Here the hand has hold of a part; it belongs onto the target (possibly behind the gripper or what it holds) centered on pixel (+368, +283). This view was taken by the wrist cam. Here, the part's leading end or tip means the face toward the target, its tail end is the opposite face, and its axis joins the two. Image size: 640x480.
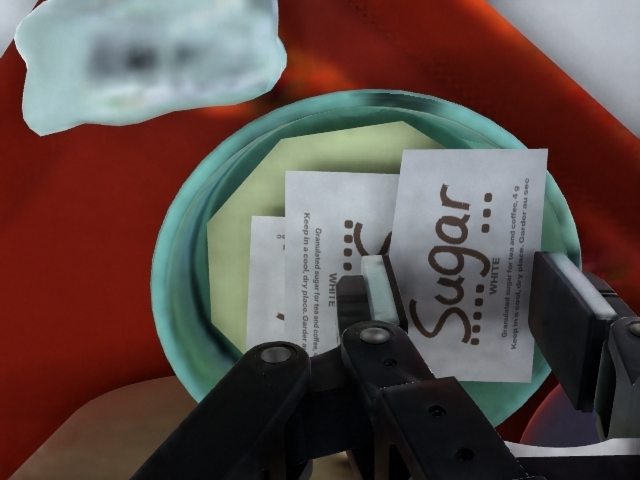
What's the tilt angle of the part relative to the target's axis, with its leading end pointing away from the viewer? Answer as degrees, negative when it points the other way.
1

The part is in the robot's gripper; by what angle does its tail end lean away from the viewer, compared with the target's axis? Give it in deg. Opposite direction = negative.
-1
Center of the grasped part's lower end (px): [462, 274]
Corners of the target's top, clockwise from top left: [306, 199], [435, 199], [423, 359], [307, 360]
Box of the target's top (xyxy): [306, 199, 435, 360]
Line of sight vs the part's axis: 30 degrees
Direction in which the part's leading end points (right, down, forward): [-0.01, -0.41, 0.91]
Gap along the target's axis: 5 mm
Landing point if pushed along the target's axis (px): [458, 265]
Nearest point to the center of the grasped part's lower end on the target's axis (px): [369, 292]
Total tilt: 1 degree
